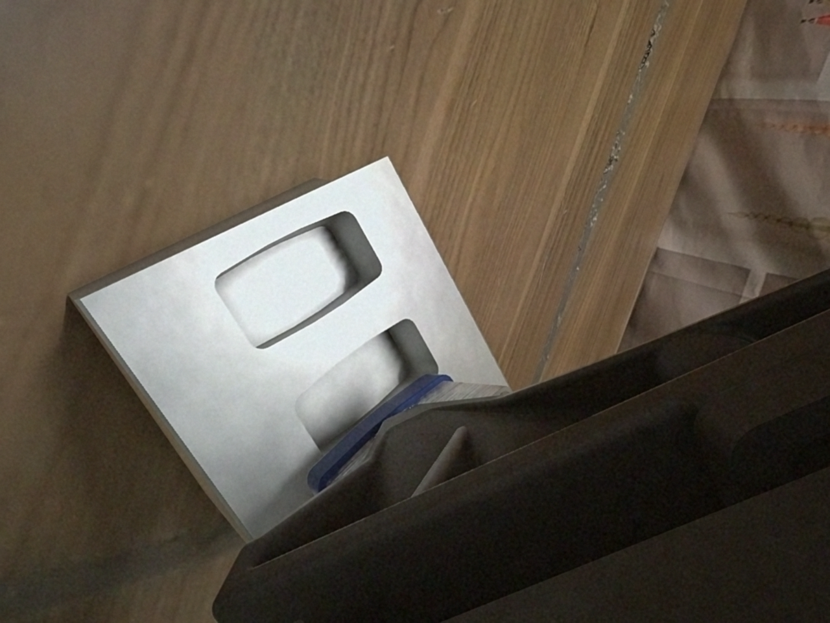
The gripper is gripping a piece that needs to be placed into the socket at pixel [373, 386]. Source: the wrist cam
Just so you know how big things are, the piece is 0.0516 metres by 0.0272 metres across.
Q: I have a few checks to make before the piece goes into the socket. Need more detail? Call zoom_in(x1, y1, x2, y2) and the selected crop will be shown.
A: zoom_in(90, 173, 540, 623)
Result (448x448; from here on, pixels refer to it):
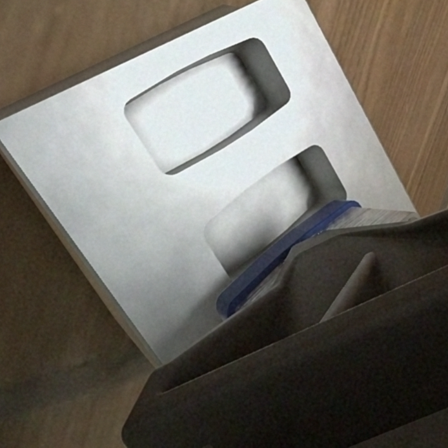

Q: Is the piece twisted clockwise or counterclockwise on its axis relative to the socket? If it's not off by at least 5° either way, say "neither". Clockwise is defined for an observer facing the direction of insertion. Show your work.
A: Across its leading end, its midline runs from (231, 333) to (352, 224)
Matched to the socket, that would run from (231, 333) to (352, 225)
So it's rolled about 0°
Final answer: neither

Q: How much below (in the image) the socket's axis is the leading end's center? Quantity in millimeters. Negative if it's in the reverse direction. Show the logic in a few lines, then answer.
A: Leading end at (297, 274), socket at (281, 212)
Gap along the axis ≈ 12.3 mm
Pushed straight in, it lands at (279, 268)
Its miss has a component of 55.9 px toward the bottom of the picture
Scale that way ≈ 3.04 px/mm
Offset = 55.9 / 3.04 = 18.4 mm
Final answer: 18.4

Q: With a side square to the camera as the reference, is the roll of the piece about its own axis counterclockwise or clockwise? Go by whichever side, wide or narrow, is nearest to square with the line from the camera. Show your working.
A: Across its leading end, its midline runs from (231, 333) to (352, 224)
Square to the camera, that would run from (267, 359) to (323, 197)
So it's rolled about 33° clockwise
Final answer: Clockwise

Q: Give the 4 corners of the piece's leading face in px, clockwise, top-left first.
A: (206, 297), (333, 192), (370, 256), (255, 368)

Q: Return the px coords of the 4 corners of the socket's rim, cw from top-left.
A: (195, 225), (316, 137), (352, 201), (242, 296)

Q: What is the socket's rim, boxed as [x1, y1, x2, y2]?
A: [195, 137, 352, 296]

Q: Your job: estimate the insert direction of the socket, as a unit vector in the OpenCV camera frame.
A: [-0.53, 0.09, 0.84]

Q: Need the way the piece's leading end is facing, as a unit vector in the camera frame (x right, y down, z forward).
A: [-0.52, 0.08, 0.85]

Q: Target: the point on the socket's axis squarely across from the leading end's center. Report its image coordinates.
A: (299, 213)

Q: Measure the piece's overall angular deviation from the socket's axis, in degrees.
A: 1°
